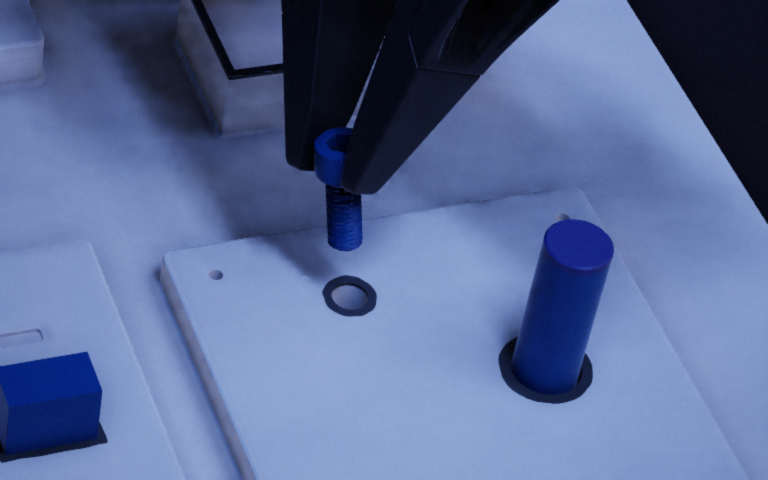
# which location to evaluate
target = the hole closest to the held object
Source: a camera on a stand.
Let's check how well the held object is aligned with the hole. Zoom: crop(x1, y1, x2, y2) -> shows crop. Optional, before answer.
crop(250, 120, 460, 330)
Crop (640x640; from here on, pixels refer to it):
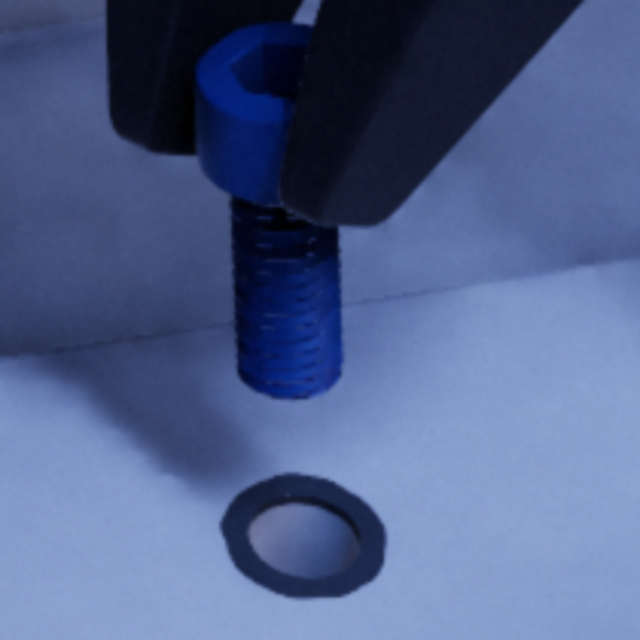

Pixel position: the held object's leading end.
(290, 371)

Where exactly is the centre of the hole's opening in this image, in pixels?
(305, 536)

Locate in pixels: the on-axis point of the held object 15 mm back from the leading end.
(284, 213)

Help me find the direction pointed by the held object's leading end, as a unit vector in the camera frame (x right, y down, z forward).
[0.02, 0.79, 0.62]

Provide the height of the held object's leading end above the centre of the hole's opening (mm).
17.8

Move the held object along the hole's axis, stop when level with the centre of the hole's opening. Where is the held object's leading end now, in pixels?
(259, 532)

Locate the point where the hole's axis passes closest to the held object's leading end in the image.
(336, 375)

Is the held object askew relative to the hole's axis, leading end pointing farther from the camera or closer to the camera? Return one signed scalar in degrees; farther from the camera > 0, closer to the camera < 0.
-5

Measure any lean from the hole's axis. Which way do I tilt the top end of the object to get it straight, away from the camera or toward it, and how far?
Toward the camera, 5 degrees

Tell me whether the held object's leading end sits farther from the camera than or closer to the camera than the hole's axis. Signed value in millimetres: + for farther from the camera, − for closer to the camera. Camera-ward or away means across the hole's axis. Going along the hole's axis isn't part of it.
-0.5

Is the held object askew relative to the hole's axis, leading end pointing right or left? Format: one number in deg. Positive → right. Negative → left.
10
